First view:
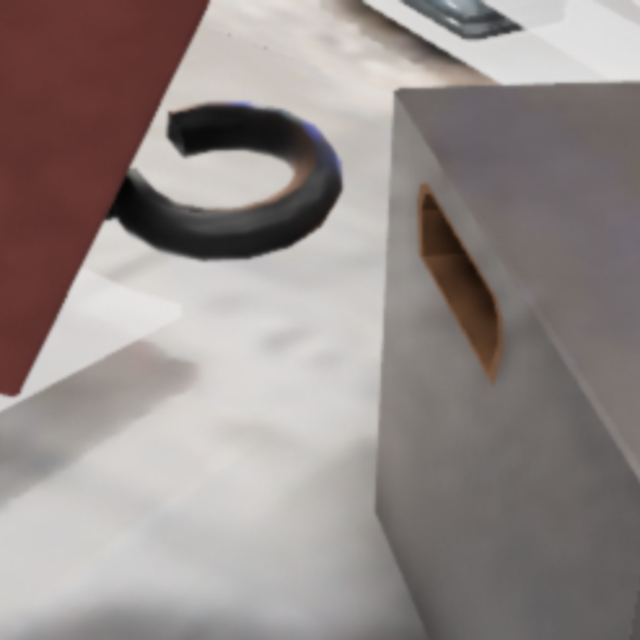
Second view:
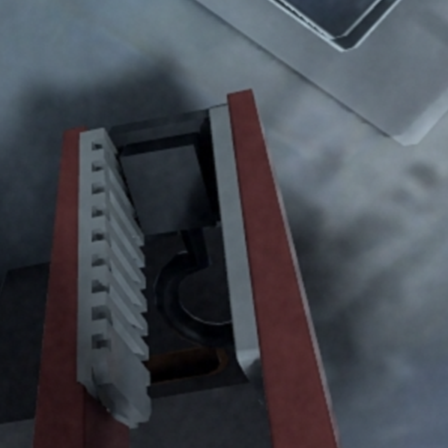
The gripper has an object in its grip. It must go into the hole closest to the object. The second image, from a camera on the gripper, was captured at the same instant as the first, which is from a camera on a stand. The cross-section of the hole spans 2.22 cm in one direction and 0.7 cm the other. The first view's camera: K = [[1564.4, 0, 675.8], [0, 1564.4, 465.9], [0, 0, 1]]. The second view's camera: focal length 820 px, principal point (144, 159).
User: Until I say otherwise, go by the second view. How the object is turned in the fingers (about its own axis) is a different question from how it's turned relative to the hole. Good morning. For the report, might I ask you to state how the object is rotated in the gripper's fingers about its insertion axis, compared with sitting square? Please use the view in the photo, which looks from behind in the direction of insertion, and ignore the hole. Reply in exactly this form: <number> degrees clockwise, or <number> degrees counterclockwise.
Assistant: 6.4 degrees clockwise
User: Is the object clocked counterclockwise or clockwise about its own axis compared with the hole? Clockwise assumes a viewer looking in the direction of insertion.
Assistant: Clockwise
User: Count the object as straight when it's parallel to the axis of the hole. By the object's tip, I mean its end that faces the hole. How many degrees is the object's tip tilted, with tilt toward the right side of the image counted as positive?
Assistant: -1.9°
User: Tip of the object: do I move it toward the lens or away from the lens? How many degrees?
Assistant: Away from the lens, 6.4°
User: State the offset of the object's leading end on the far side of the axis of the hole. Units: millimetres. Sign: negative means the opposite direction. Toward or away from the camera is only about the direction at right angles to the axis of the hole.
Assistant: -7.9
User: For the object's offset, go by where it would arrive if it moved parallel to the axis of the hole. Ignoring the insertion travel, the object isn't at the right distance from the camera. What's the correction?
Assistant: Move it farther from the camera.
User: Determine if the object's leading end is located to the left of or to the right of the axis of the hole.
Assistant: Right
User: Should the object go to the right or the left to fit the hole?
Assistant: It should go to the left.
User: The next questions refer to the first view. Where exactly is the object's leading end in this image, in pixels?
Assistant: (341, 160)
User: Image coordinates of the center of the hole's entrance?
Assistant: (457, 277)
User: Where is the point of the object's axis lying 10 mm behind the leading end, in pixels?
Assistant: (226, 178)
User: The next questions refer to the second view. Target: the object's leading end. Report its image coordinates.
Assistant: (225, 346)
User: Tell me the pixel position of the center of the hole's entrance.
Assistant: (163, 367)
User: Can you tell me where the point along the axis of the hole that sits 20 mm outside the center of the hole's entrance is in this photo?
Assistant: (132, 286)
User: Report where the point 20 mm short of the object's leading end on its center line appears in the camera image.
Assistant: (196, 249)
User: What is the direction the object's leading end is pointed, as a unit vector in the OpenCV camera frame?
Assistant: [0.27, 0.89, 0.36]
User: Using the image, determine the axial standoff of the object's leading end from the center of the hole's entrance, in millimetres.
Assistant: 6.8 mm
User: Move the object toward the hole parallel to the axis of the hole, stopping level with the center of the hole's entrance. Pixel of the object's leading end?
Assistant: (234, 373)
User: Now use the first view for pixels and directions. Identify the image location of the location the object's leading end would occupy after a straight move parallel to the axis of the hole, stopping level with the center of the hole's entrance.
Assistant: (416, 157)
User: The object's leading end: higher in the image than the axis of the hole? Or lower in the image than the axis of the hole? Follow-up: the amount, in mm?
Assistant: Higher, 10.7 mm
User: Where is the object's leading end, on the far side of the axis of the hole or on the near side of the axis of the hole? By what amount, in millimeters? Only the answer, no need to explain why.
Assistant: Far side, 9.5 mm
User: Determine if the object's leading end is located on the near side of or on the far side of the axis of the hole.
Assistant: Far side
